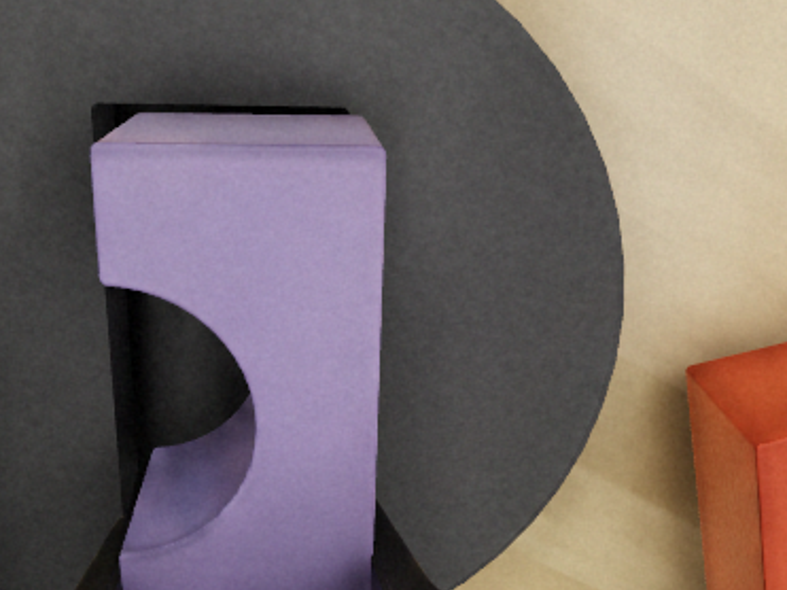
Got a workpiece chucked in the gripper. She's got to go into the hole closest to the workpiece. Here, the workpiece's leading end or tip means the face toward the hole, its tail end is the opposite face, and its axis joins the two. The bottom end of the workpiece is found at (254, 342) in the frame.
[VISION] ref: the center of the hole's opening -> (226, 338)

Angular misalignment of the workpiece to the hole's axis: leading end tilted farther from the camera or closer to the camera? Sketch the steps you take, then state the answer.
Leading end at (254, 342)
30 mm back along its center line: (246, 409)
If it were straight, that would be at (249, 423)
The difference has a component of 14.0 px closer to the camera
At about 6.31 px/mm, that's 14.0 / 6.31 = 2.2 mm
Its tail end leans asin(2.2 / 30) = 4° that way, so its leading end points farther from the camera
=> Farther
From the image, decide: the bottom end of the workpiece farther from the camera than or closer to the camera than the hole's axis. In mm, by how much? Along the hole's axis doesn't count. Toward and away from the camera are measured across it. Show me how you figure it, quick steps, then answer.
Leading end at (254, 342), hole at (226, 338)
Gap along the axis ≈ 6.3 mm
Pushed straight in, it lands at (254, 328)
Its miss has a component of 12.1 px closer to the camera
Scale that way ≈ 5.31 px/mm
Offset = 12.1 / 5.31 = 2.3 mm
=> 2.3 mm closer
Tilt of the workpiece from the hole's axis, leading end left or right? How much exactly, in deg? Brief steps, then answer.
Leading end at (254, 342)
30 mm back along its center line: (246, 409)
If it were straight, that would be at (249, 423)
The difference has a component of 4.4 px left
At about 7.09 px/mm, that's 4.4 / 7.09 = 0.6 mm
Its tail end leans asin(0.6 / 30) = 1° that way, so its leading end points right
=> 1° right
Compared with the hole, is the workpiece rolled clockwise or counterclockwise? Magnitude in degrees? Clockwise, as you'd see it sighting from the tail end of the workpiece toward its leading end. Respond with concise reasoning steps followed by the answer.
Across its leading end, its midline runs from (146, 342) to (360, 343)
Matched to the hole, that would run from (146, 341) to (360, 343)
So it's rolled about 0°
=> 0°
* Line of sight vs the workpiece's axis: 18°
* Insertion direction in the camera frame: [-0.06, -0.43, 0.90]
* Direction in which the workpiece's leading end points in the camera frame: [-0.05, -0.36, 0.93]
